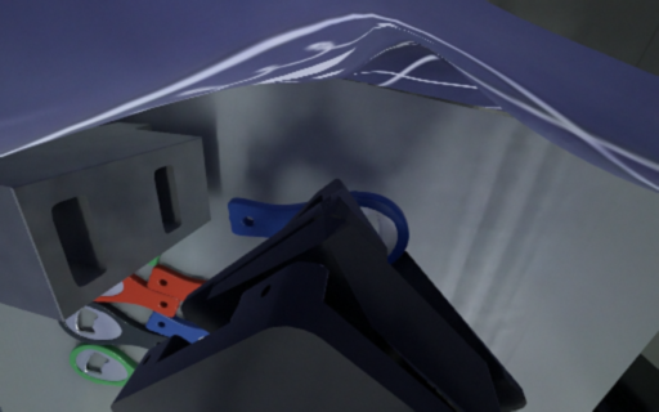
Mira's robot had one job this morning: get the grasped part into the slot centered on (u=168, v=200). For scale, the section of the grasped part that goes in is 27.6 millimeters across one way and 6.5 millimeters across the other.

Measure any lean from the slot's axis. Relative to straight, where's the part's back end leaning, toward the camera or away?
It's leaning away from the camera.
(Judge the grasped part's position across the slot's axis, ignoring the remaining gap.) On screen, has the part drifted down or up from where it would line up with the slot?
Down
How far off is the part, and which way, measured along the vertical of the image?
2.5 mm toward the bottom
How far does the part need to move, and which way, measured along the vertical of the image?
2.5 mm toward the top
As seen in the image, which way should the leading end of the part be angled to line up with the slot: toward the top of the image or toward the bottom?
top
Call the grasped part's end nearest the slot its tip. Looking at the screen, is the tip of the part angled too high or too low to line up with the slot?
Too low
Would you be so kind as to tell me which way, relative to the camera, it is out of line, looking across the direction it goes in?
Away from the camera
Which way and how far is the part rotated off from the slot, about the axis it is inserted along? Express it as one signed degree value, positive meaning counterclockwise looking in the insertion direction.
+11°
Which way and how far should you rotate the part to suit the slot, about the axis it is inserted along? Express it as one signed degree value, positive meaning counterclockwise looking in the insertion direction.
-11°
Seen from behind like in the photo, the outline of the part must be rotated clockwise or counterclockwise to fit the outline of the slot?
clockwise
